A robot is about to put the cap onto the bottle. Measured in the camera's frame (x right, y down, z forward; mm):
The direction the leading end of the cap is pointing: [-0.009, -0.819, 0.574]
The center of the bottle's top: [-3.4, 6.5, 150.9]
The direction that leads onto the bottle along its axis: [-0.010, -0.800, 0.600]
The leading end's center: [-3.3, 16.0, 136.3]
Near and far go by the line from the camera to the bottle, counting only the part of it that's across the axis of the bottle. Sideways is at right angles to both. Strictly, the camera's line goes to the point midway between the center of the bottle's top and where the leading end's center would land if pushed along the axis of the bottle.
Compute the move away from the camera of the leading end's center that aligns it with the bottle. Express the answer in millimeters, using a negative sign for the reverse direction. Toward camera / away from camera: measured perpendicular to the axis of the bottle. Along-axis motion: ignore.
5.9
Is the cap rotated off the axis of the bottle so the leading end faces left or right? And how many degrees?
0.0 degrees
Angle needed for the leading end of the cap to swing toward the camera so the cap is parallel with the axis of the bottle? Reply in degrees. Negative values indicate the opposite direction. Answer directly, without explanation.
-1.8
